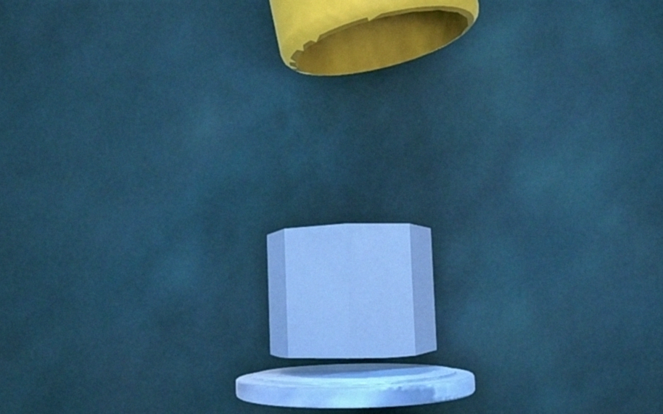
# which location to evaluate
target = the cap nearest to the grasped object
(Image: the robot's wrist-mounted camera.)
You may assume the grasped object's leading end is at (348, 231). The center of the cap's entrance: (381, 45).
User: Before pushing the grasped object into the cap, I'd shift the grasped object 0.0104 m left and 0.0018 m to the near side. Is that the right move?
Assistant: Not yet. That move goes the wrong way. Tilt the grasped object's back end 9.6 degrees right and 2.5 degrees to the far side, pivoting on its leading end. Move the grasped object 0.0104 m right and 0.0018 m to the near side. Then guide it straight in.
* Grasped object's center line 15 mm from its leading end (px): (351, 334)
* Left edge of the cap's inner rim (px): (295, 65)
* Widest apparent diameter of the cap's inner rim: 177 px
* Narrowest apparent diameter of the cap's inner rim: 49 px
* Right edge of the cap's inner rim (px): (468, 24)
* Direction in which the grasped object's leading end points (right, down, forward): [-0.03, -1.00, 0.09]

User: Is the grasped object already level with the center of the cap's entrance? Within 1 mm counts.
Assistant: No
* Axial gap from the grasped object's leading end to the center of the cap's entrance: 0.0255 m
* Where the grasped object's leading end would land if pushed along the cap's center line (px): (313, 64)
